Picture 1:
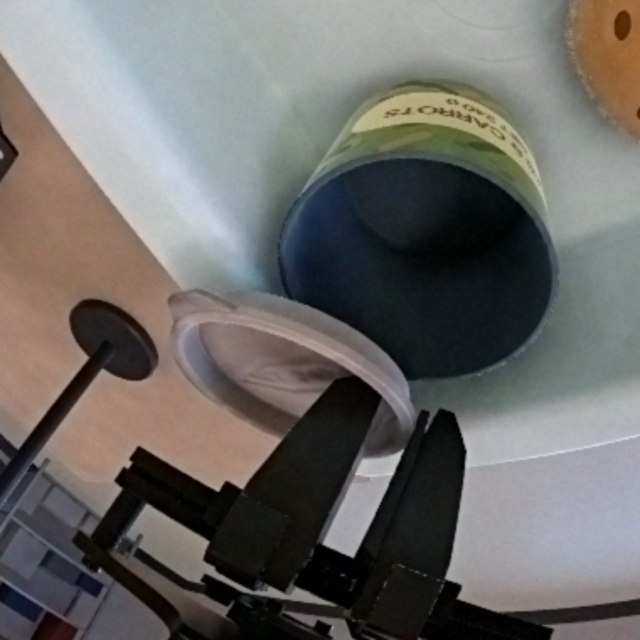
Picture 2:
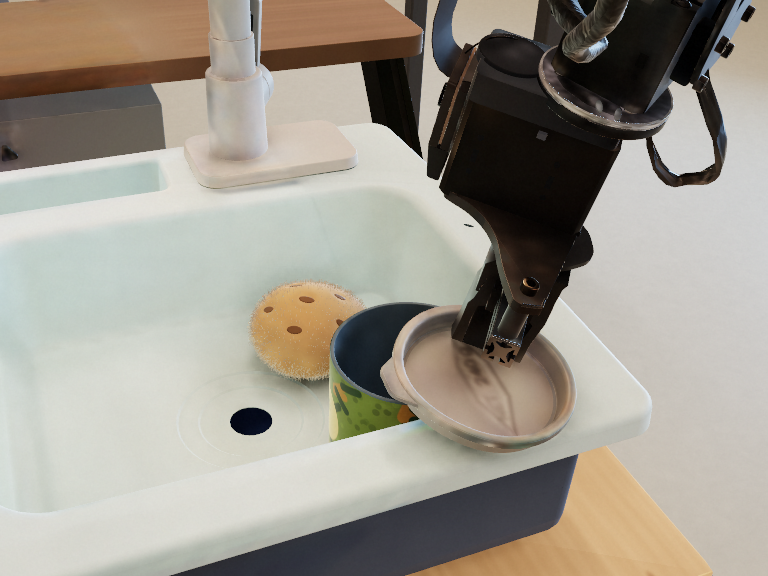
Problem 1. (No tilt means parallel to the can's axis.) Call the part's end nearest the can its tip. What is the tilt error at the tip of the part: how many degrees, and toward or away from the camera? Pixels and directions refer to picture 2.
5° away from the camera
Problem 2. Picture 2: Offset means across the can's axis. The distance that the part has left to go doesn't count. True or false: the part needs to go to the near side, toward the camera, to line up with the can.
False
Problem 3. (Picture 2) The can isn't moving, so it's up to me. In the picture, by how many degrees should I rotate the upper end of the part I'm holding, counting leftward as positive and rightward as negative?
12°
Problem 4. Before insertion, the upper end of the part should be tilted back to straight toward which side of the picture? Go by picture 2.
Left
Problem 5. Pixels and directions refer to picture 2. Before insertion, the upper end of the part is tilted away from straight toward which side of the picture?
Right
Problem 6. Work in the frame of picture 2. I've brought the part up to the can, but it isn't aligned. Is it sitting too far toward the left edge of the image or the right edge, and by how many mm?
The right edge, 24.9 mm
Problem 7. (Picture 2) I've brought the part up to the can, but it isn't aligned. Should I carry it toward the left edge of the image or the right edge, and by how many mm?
The left edge, 24.9 mm
